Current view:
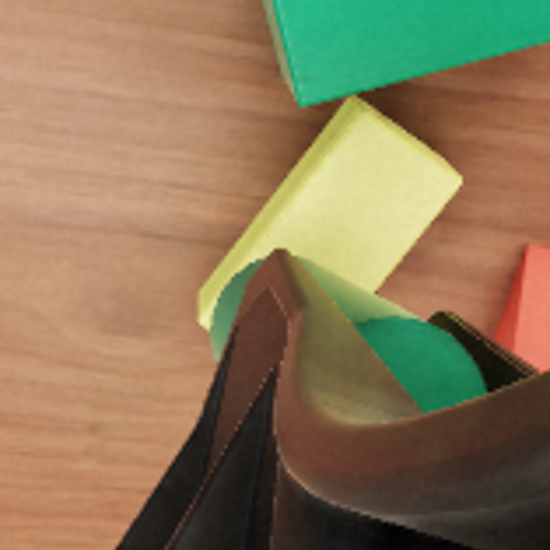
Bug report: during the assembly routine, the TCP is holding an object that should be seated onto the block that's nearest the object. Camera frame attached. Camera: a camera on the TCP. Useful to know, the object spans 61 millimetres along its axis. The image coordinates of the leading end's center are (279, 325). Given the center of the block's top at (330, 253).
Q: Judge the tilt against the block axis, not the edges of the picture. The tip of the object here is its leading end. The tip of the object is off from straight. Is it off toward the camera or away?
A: away
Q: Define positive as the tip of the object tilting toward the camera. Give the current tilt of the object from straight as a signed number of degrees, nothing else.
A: -13
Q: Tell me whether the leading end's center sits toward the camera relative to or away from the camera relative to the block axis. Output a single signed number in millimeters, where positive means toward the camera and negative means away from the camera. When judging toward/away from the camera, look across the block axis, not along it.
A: -7.7
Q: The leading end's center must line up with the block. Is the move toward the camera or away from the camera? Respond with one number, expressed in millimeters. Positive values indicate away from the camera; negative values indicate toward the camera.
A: -7.7
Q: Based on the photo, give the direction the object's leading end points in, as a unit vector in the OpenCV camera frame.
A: [-0.23, 0.04, 0.97]
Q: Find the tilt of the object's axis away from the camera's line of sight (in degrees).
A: 20
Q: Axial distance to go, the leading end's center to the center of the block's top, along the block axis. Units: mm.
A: 9.4 mm
